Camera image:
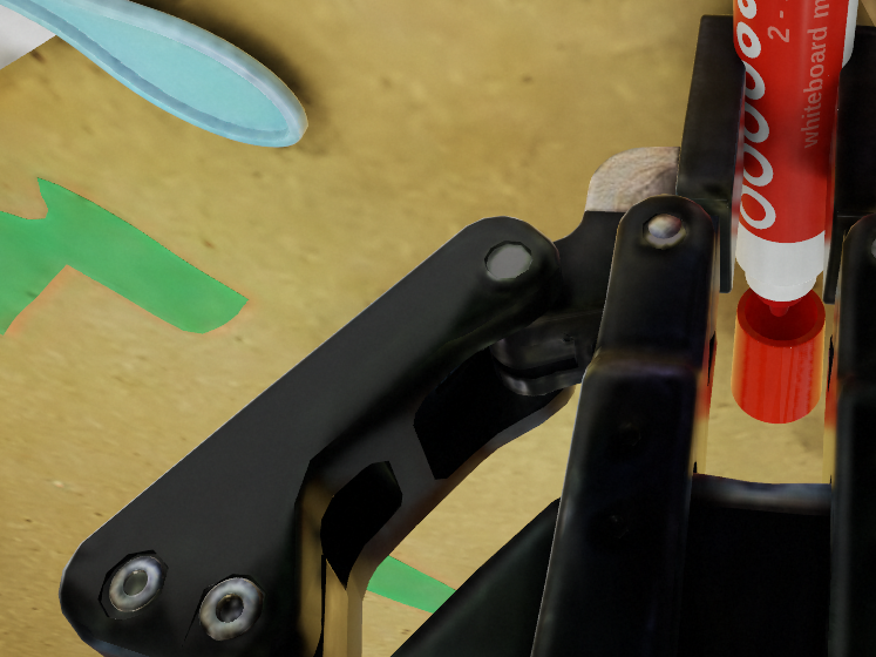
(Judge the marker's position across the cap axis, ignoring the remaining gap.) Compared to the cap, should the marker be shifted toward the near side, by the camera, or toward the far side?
Toward the far side, 2.0 mm.

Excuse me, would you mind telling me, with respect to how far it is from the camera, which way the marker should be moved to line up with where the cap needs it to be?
Farther from the camera
